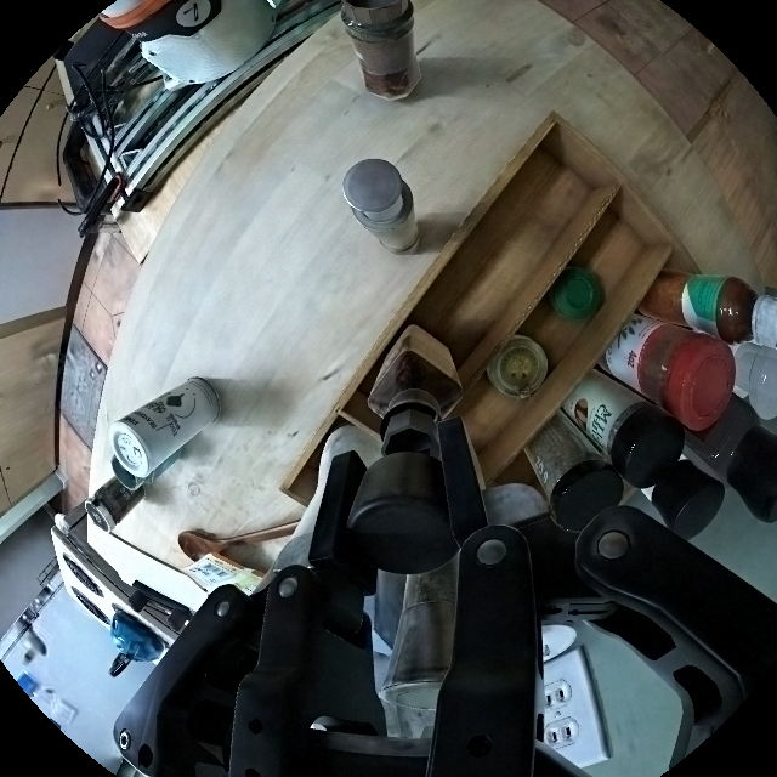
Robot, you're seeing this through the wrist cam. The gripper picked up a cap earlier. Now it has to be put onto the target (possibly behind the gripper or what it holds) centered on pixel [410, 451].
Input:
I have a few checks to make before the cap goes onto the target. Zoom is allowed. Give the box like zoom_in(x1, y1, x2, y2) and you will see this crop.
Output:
zoom_in(240, 320, 510, 590)
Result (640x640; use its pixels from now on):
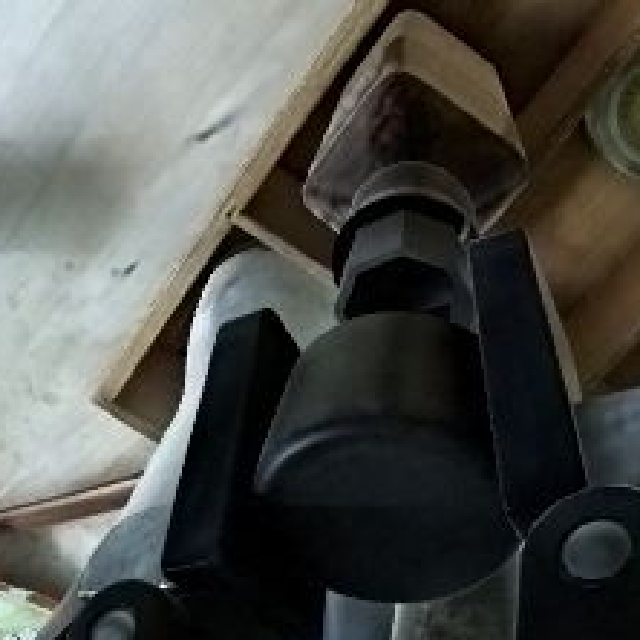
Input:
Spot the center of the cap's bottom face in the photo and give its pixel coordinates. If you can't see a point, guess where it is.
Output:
(401, 409)
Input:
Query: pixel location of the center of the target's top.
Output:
(405, 311)
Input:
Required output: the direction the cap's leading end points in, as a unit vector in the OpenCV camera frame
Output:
[0.11, -0.35, 0.93]
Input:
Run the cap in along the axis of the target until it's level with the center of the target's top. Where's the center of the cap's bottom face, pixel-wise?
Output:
(410, 277)
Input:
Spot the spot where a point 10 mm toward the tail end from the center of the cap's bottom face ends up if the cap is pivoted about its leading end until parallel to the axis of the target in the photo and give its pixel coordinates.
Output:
(397, 467)
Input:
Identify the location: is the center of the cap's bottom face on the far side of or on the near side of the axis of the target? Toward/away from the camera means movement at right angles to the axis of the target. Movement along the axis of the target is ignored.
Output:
Near side
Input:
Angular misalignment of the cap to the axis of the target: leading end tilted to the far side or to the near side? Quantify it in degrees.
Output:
1 degree to the near side
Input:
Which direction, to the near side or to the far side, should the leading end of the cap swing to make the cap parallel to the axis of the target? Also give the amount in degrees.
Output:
1 degree to the far side
